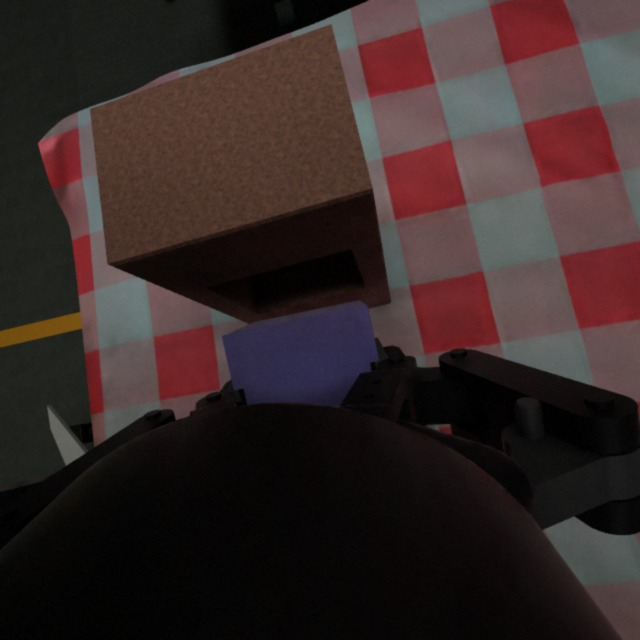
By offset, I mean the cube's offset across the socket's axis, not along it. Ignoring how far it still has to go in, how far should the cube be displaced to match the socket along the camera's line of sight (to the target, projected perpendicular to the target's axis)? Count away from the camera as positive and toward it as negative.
+4.1 mm

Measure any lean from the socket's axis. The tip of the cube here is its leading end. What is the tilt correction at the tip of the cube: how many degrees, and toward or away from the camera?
15° away from the camera

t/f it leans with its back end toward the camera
false
